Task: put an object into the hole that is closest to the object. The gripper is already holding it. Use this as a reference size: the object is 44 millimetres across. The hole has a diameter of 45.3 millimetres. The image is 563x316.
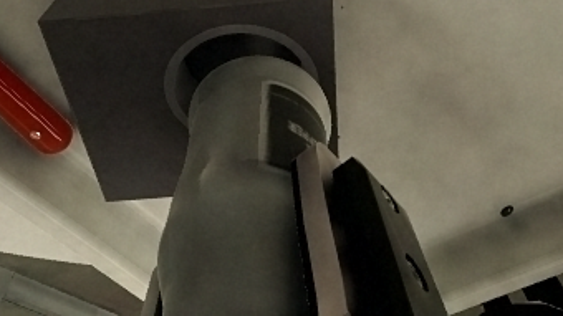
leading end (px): (259,118)
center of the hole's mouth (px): (241,89)
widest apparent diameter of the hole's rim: 135 px
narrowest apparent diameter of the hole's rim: 105 px
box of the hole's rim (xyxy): [174, 33, 309, 138]
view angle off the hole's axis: 42°
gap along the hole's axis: 11.4 mm
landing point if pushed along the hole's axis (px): (259,93)
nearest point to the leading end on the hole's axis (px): (240,114)
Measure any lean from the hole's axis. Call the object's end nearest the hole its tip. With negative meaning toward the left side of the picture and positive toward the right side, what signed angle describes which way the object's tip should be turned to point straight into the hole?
-3°
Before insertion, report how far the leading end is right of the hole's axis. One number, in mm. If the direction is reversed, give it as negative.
+5.9
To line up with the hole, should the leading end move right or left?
left
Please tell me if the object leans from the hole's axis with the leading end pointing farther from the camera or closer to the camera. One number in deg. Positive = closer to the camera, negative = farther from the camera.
-12
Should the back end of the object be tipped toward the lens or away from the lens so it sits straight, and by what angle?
Away from the lens, 12°
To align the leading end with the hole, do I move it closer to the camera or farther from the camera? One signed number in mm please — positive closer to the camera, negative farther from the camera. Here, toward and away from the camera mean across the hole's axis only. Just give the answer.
+1.6
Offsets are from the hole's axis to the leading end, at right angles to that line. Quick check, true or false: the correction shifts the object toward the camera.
True
